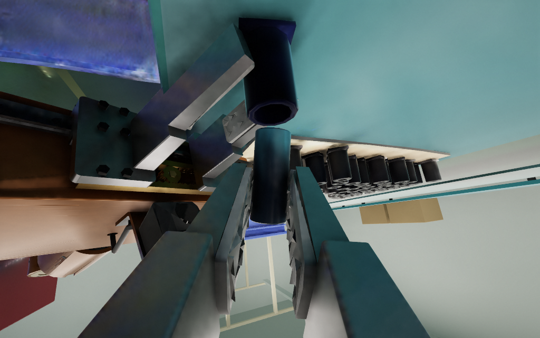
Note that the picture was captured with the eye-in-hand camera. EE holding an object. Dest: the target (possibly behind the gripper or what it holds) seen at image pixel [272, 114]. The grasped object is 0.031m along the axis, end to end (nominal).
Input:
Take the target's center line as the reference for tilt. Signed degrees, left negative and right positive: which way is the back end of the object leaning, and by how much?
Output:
-10°
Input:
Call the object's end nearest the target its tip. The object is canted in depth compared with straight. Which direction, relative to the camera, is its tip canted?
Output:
Toward the camera
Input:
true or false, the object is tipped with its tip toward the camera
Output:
true
